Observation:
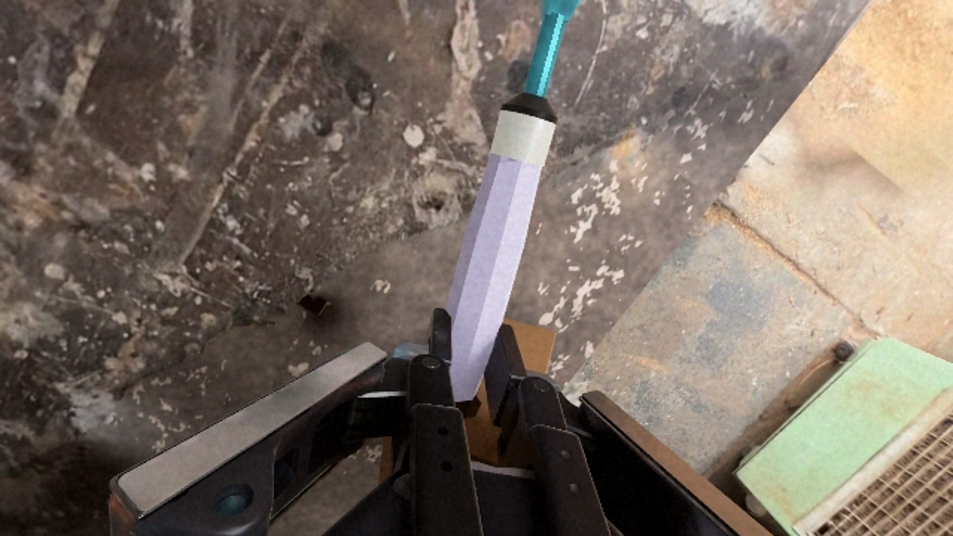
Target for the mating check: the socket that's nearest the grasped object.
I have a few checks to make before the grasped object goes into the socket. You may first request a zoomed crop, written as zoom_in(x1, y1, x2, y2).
zoom_in(330, 200, 590, 460)
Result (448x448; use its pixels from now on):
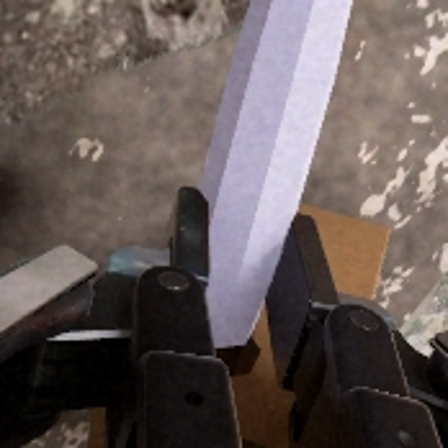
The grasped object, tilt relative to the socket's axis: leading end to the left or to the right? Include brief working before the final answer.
Leading end at [215, 321]
50 mm back along its center line: [265, 136]
If it were straight, that would be at [246, 132]
The difference has a component of 19.9 px to the right
At about 4.46 px/mm, that's 19.9 / 4.46 = 4.5 mm
Its rear end leans asin(4.5 / 50) = 5° that way, so its leading end points to the left
Answer: left
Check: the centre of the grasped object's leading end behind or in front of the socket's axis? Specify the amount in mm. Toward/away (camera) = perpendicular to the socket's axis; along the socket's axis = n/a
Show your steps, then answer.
Leading end at [215, 321], socket at [211, 346]
Gap along the axis ≈ 4.5 mm
Pushed straight in, it lands at [212, 337]
Its miss has a component of 9.1 px away from the viewer
Scale that way ≈ 2.49 px/mm
Offset = 9.1 / 2.49 = 3.7 mm
Answer: 3.7 mm behind
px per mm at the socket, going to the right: 4.1
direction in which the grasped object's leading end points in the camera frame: [-0.24, 0.92, 0.29]
